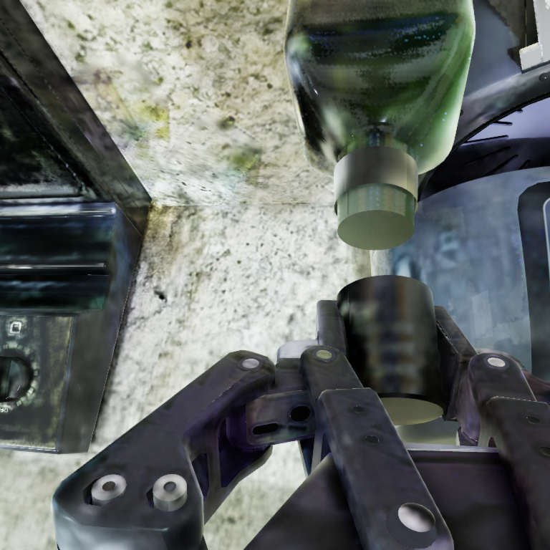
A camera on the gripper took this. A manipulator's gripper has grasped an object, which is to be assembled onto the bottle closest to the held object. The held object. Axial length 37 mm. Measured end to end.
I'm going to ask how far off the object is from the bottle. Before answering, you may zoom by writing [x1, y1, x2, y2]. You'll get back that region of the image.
[210, 190, 550, 530]
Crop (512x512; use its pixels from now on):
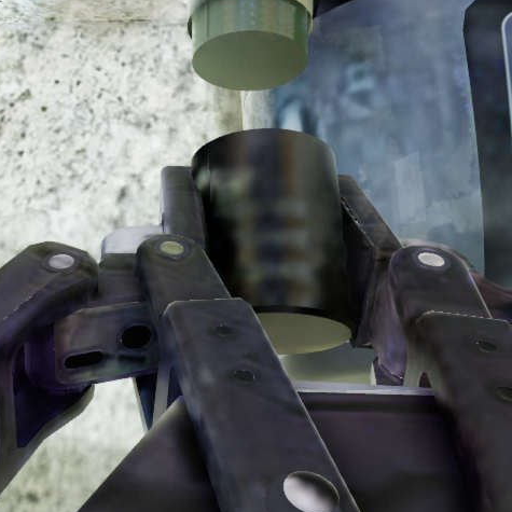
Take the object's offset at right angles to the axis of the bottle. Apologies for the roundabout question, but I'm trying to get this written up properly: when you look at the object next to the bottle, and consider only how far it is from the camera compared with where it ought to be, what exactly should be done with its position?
Move it farther from the camera
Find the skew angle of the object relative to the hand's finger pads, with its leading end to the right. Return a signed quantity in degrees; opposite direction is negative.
0
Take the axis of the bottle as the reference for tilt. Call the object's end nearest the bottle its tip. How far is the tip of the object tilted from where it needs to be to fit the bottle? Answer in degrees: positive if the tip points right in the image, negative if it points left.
-3°
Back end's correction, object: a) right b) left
b
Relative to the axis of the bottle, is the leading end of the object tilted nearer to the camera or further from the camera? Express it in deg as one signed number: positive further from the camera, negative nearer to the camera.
4
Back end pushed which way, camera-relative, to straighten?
Away from the camera.
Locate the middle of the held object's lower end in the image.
[261, 164]
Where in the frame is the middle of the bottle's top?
[248, 62]
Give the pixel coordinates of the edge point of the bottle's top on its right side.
[308, 61]
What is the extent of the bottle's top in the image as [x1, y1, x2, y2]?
[191, 30, 308, 91]
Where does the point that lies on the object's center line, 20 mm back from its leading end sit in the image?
[267, 250]
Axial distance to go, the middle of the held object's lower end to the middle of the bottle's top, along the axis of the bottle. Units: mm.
29 mm
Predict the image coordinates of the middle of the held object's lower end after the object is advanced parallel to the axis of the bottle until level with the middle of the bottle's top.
[260, 53]
